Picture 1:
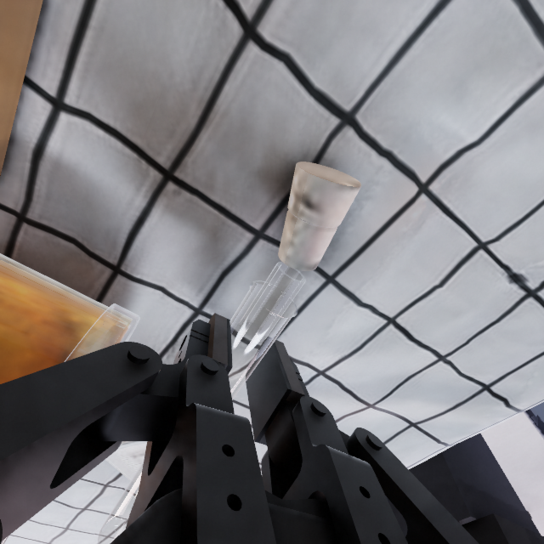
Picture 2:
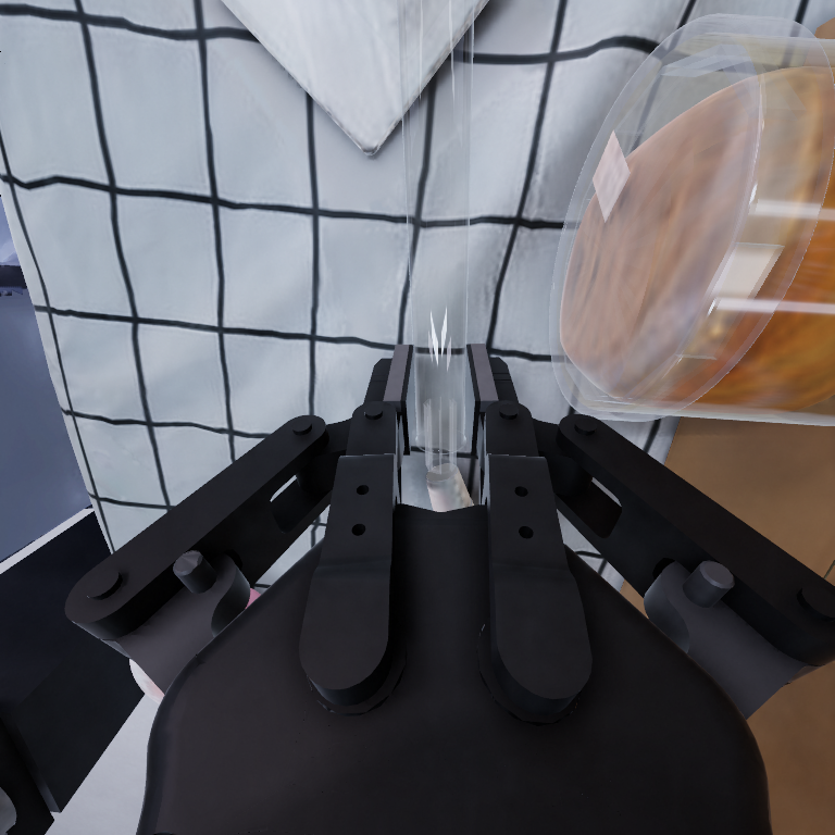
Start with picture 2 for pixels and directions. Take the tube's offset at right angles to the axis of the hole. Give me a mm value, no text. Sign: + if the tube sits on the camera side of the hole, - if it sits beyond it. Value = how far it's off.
1.9
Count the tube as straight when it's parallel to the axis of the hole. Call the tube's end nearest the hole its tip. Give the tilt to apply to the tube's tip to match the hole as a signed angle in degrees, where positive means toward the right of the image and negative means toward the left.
+14°
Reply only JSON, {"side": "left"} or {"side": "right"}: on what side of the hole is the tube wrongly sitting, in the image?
{"side": "right"}
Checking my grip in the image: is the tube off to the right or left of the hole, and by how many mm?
Right, 0.7 mm
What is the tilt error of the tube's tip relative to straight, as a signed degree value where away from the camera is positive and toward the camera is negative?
+8°
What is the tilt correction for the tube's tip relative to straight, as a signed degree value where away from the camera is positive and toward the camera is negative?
-8°
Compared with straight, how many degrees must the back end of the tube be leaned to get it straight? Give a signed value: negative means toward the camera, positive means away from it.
+8°
